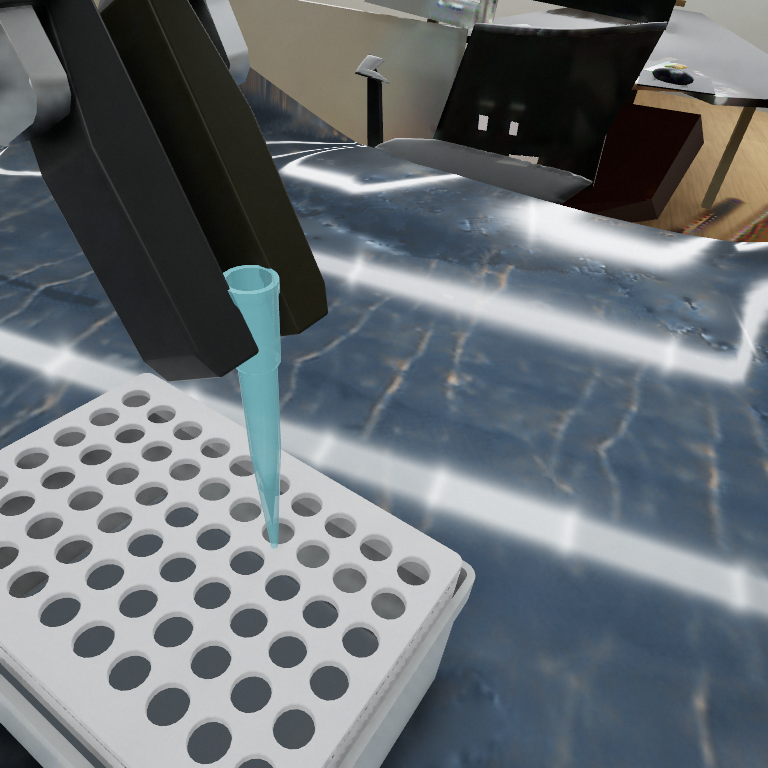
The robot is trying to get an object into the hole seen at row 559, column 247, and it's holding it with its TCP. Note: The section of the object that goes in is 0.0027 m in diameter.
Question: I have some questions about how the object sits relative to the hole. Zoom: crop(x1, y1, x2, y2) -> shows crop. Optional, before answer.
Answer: crop(160, 460, 320, 620)
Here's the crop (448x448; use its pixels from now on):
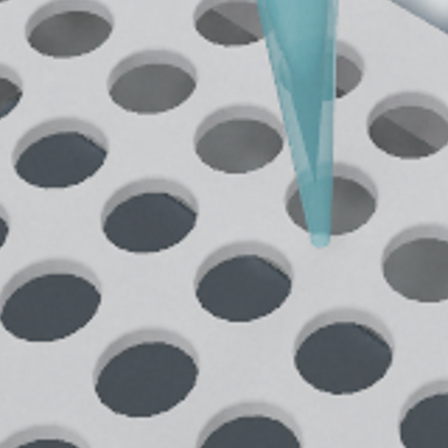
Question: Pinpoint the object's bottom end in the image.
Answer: x=320, y=240
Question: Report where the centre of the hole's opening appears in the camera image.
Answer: x=243, y=279
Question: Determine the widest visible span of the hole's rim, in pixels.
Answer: 99
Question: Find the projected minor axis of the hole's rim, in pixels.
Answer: 79
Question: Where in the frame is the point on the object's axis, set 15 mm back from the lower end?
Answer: x=309, y=120
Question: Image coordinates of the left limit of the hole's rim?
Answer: x=194, y=282
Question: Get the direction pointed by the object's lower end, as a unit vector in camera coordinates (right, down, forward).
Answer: [-0.06, 0.77, 0.63]
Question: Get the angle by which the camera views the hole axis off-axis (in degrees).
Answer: 37
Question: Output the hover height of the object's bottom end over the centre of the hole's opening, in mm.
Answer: 1
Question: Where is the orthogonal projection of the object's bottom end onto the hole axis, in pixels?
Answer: x=243, y=268
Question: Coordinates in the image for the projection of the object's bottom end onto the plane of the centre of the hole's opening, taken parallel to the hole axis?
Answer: x=320, y=251
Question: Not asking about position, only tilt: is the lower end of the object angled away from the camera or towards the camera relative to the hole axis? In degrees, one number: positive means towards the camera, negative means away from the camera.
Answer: -1
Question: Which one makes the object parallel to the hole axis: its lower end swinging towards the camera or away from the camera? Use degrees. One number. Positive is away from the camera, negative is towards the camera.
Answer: -1
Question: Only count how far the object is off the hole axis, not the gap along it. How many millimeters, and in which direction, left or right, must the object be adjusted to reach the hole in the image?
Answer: 6 mm, left
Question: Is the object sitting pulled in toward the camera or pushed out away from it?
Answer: Pushed out away from the camera, 2 mm.
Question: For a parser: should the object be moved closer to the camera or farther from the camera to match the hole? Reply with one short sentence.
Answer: It should be moved closer to the camera.
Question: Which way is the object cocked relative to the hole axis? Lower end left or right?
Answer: Right
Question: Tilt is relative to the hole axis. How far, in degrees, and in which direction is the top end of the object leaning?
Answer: 3° to the left
